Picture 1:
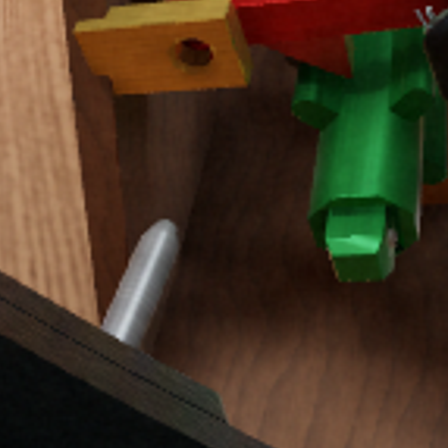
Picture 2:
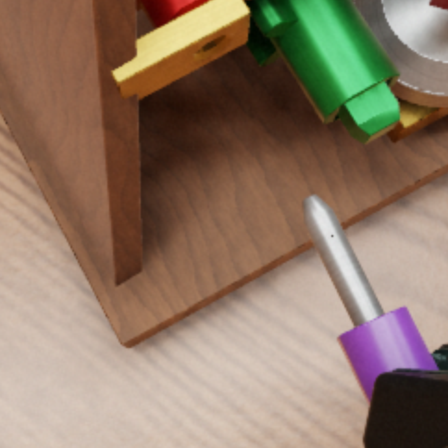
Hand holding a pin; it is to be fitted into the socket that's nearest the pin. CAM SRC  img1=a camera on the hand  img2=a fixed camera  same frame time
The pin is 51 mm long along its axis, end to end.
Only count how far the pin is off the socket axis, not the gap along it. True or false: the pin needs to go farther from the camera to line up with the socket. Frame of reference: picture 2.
False
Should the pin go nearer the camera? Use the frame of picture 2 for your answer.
Yes
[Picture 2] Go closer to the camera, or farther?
Closer.
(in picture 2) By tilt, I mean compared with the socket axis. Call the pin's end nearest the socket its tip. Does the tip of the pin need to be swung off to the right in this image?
No.
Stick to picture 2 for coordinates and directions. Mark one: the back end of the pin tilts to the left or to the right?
left
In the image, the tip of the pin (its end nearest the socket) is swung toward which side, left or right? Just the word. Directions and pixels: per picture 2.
right
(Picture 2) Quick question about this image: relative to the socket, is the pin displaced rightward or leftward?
It's displaced rightward.
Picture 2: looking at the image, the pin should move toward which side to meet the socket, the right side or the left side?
the left side
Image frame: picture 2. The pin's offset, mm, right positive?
0.7 mm
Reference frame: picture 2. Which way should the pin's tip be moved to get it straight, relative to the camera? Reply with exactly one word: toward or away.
toward
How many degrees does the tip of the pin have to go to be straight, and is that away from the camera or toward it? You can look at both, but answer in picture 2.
3°, toward the camera
